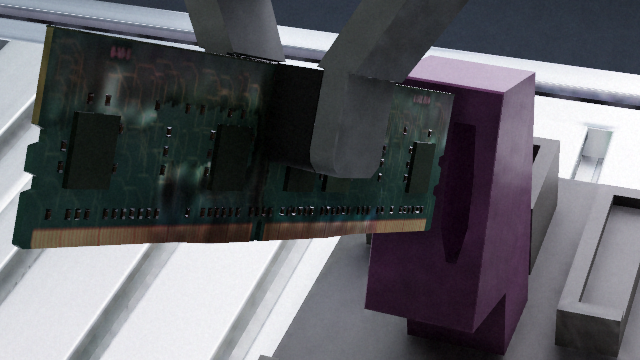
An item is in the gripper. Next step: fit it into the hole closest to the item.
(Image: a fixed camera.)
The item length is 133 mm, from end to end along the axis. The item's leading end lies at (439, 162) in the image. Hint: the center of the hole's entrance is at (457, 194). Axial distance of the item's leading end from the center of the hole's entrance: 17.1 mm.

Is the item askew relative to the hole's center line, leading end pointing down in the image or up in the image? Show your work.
Leading end at (439, 162)
50 mm back along its center line: (330, 155)
If it were straight, that would be at (365, 215)
The difference has a component of 54.5 px up in the image
At about 5.12 px/mm, that's 54.5 / 5.12 = 10.6 mm
Its tail end leans asin(10.6 / 50) = 12° that way, so its leading end points down in the image
Answer: Down
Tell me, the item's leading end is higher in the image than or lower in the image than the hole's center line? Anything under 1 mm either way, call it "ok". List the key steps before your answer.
Leading end at (439, 162), hole at (457, 194)
Gap along the axis ≈ 17.1 mm
Pushed straight in, it lands at (460, 147)
Its miss has a component of 46.9 px up in the image
Scale that way ≈ 4.13 px/mm
Offset = 46.9 / 4.13 = 11.4 mm
Answer: Higher
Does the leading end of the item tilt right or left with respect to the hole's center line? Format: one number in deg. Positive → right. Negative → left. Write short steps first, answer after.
Leading end at (439, 162)
50 mm back along its center line: (330, 155)
If it were straight, that would be at (365, 215)
The difference has a component of 38.8 px left
At about 4.96 px/mm, that's 38.8 / 4.96 = 7.8 mm
Its tail end leans asin(7.8 / 50) = 9° that way, so its leading end points right
Answer: 9
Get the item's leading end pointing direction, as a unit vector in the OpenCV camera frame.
[0.48, 0.04, 0.88]
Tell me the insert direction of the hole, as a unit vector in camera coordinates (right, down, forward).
[0.34, -0.19, 0.92]
